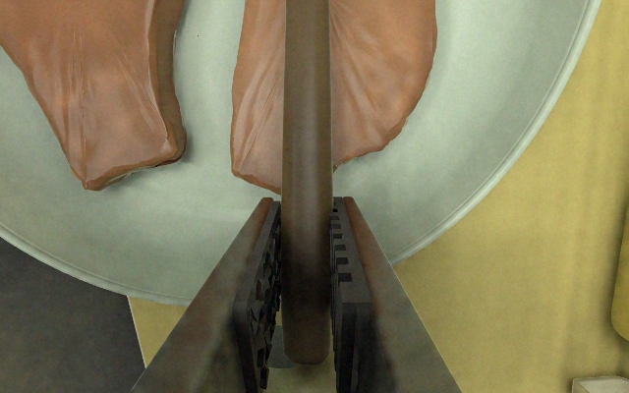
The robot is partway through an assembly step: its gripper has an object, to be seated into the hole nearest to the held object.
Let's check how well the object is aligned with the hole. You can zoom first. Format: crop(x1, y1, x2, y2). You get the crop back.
crop(190, 113, 470, 393)
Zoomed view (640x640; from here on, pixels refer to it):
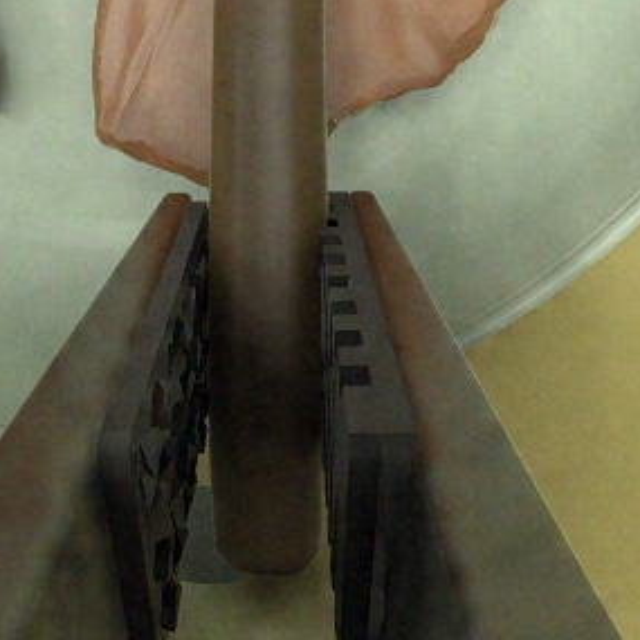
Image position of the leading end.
(268, 557)
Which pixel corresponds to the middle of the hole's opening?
(204, 529)
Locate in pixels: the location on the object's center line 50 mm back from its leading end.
(268, 141)
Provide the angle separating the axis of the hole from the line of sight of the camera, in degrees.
48°
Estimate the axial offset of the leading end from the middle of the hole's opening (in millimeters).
0.5 mm
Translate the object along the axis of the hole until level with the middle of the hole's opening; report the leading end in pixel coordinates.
(268, 561)
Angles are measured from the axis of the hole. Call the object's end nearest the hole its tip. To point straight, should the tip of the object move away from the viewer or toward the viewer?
away
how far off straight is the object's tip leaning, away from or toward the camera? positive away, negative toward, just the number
-5°
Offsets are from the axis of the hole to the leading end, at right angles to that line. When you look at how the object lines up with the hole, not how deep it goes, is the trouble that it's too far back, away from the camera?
No
